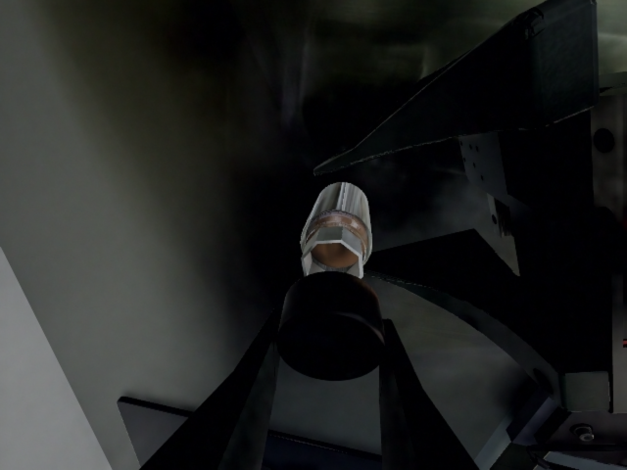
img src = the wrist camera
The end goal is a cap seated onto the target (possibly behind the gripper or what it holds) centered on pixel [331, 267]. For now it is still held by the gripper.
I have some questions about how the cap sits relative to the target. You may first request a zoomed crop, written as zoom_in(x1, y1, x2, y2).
zoom_in(250, 200, 430, 380)
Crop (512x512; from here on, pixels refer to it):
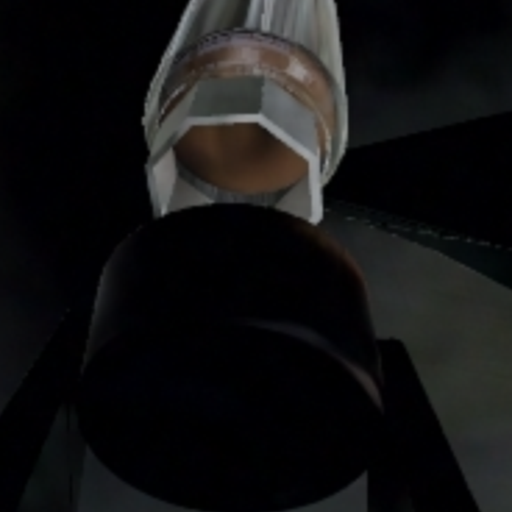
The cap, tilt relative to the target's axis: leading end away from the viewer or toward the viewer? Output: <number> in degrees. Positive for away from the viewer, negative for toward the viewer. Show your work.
If it were straight, the cap would be seen about 41° from end-on
It's seen about 47° from end-on
Its tail end leans 47 - 41 = 6° away from the viewer, so its leading end points toward the viewer
=> -6
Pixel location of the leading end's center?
(231, 306)
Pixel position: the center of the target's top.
(232, 191)
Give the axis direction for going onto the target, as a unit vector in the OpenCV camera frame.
[0.15, -0.42, 0.90]
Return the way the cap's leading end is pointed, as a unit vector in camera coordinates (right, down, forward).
[0.07, -0.52, 0.85]
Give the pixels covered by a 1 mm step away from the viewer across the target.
5.0
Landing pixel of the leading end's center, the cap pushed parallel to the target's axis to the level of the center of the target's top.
(246, 197)
